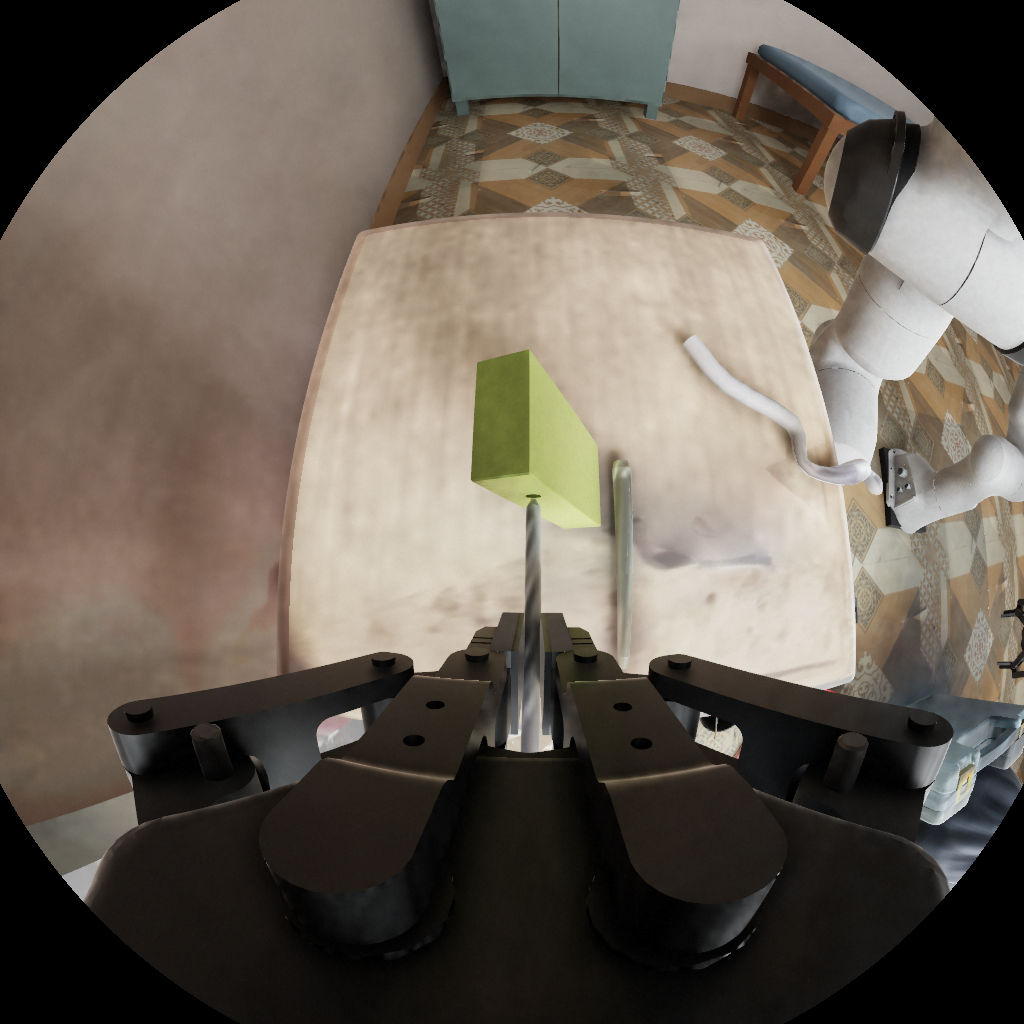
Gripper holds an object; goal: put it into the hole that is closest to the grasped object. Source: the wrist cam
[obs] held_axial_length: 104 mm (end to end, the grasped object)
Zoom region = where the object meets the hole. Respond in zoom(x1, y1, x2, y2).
zoom(470, 490, 570, 590)
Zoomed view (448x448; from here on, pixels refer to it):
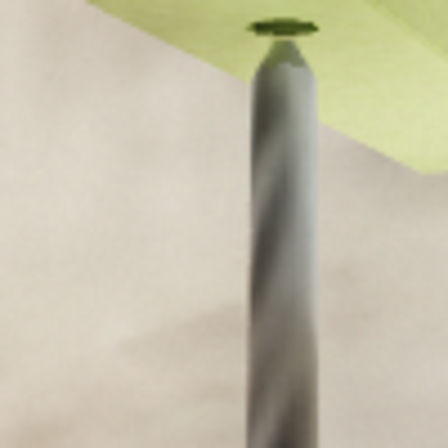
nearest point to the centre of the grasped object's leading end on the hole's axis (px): (282, 43)
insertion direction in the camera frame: [0.02, -0.98, 0.21]
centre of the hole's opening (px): (282, 28)
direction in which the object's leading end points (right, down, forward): [0.03, -0.90, 0.44]

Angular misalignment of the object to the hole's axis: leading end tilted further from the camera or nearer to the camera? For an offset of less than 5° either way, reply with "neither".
further
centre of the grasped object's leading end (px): (284, 44)
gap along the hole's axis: 1.3 mm
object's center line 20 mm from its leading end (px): (283, 278)
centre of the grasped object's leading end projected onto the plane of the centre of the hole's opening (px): (284, 28)
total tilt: 15°
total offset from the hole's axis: 0.3 mm
